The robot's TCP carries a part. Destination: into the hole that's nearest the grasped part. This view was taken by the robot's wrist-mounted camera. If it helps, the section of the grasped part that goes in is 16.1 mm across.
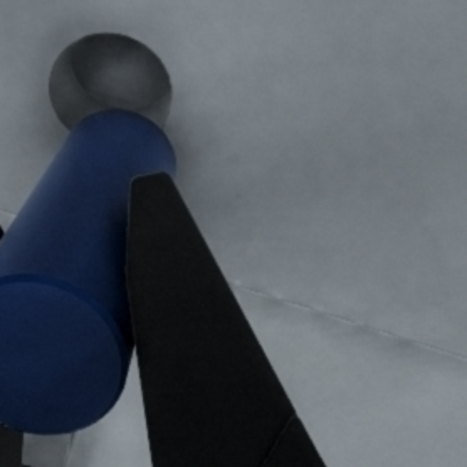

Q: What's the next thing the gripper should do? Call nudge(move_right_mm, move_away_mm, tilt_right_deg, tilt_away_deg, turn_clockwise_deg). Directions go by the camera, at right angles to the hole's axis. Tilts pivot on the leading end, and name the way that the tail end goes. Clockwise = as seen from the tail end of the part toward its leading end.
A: nudge(-4.7, -8.3, 1, 7, 0)
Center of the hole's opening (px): [109, 92]
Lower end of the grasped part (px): [118, 164]
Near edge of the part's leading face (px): [139, 112]
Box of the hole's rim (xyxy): [49, 33, 171, 148]
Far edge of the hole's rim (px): [90, 144]
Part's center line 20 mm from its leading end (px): [94, 222]
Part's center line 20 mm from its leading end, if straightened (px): [92, 240]
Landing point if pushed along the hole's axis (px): [121, 155]
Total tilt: 7 degrees
